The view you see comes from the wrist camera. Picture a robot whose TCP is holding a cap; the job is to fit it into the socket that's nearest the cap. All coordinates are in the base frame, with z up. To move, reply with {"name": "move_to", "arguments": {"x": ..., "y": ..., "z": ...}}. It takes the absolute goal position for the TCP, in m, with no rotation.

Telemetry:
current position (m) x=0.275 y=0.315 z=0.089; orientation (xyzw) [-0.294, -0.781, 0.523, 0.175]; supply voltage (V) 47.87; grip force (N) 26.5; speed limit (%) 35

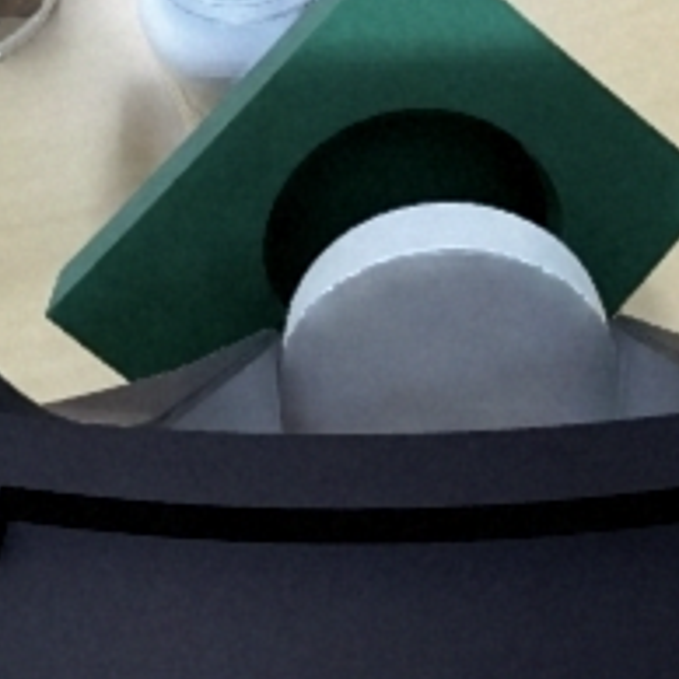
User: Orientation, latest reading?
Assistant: [-0.294, -0.781, 0.523, 0.175]

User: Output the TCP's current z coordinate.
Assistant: 0.089
